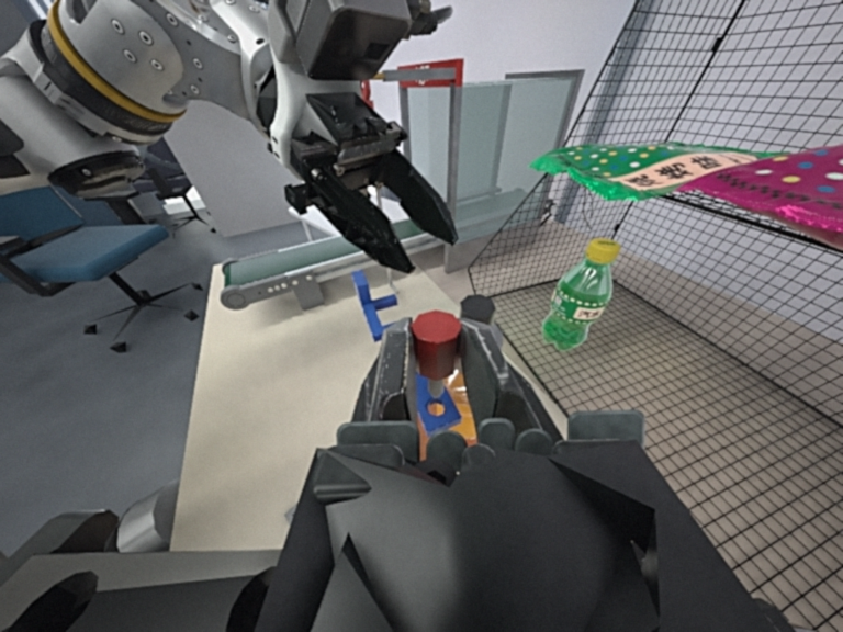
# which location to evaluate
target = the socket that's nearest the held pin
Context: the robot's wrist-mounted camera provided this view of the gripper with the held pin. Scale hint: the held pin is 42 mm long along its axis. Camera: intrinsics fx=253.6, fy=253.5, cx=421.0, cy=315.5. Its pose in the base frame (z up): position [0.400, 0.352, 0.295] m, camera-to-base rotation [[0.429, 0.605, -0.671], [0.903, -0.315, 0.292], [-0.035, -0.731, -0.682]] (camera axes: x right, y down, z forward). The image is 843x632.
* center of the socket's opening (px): (436, 406)
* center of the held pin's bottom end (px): (435, 394)
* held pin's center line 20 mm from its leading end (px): (436, 365)
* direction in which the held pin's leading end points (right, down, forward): [0.03, 0.78, 0.62]
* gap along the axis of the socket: 11.1 mm
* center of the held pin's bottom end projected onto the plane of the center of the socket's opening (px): (435, 406)
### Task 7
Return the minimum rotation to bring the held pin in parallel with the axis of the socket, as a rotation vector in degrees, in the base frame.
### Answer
[2, 4, 0]
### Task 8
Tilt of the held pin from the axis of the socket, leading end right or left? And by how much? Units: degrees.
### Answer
0°
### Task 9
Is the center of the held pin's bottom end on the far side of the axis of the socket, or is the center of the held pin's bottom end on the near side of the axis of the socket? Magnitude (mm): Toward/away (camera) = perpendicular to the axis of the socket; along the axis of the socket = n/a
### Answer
0.1 mm to the near side
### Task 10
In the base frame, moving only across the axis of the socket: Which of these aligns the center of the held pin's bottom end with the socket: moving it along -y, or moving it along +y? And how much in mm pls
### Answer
0.2 mm +y
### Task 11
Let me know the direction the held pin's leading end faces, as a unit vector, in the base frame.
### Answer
[0.07, -0.04, -1.00]
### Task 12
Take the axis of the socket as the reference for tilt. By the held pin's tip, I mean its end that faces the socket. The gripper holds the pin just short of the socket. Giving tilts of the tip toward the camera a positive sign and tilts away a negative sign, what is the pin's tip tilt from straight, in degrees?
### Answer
+5°
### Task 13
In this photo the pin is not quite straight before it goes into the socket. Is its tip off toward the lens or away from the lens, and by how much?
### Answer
Toward the lens, 5°
